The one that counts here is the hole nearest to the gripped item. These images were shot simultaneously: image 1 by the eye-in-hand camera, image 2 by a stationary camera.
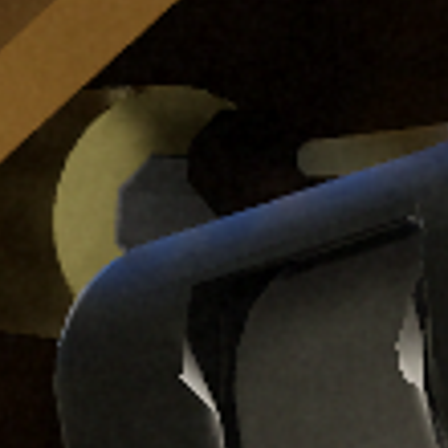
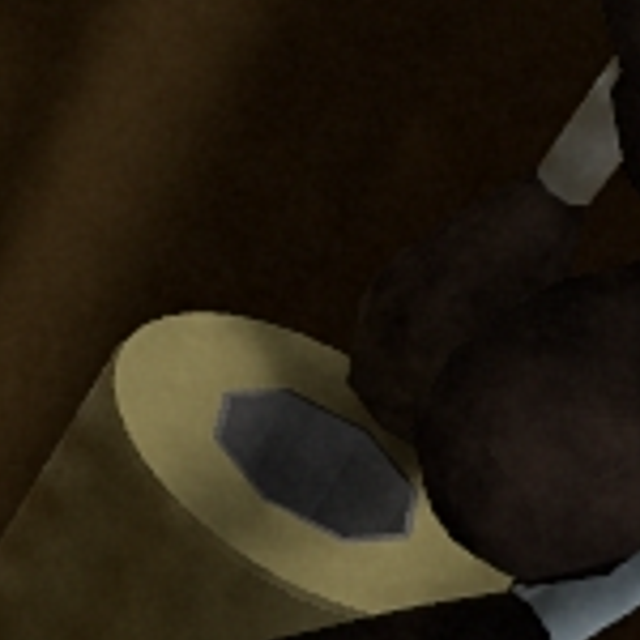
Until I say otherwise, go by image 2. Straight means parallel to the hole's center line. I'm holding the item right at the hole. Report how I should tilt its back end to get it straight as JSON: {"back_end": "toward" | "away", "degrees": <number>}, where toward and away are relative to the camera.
{"back_end": "toward", "degrees": 3}
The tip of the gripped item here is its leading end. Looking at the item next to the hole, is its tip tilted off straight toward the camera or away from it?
Its tip is tilted off toward the camera.
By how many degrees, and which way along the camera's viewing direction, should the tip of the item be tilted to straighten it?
3° away from the camera
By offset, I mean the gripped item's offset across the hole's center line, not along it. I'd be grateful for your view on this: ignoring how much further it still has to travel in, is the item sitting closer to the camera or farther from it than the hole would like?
farther
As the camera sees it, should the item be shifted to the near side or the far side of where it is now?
the near side
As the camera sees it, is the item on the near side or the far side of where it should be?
the far side
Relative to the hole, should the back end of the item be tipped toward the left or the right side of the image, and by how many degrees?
Toward the left side, 3 degrees
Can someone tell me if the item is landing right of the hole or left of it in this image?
It's landing right of it.
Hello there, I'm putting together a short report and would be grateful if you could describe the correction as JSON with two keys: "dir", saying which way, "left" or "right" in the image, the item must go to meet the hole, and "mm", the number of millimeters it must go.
{"dir": "left", "mm": 2.6}
